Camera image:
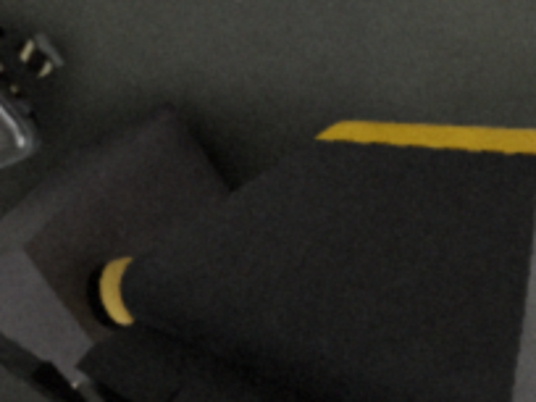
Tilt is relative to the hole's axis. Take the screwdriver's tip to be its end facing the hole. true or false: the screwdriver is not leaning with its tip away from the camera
true
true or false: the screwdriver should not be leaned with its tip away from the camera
false
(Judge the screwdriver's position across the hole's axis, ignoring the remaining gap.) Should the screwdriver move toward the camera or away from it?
away
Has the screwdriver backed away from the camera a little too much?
No
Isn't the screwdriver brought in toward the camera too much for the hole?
Yes
